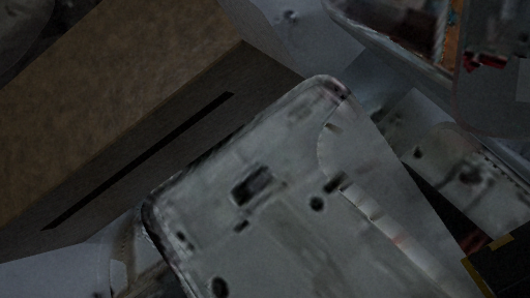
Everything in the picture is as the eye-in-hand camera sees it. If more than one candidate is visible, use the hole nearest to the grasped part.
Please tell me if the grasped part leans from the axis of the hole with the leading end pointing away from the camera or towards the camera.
towards
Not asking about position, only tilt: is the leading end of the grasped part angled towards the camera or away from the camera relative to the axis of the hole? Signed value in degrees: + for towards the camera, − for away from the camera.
4.8
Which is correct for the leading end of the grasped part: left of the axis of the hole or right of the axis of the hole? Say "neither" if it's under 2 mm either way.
right
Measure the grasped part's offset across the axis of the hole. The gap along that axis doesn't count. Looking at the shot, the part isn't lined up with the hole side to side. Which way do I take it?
Left
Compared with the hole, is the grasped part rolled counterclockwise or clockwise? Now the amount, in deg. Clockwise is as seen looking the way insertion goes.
clockwise, 0.4°
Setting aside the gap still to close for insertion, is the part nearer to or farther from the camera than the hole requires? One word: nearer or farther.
nearer
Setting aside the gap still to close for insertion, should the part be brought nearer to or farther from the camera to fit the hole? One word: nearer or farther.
farther
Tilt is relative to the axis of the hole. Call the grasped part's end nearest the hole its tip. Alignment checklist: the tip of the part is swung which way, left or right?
left
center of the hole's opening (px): (133, 165)
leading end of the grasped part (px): (226, 138)
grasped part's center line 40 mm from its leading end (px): (305, 257)
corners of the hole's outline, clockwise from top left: (38, 231), (226, 90), (235, 93), (54, 228)
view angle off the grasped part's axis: 81.5°
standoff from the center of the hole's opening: 8.7 mm
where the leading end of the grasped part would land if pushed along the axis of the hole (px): (211, 112)
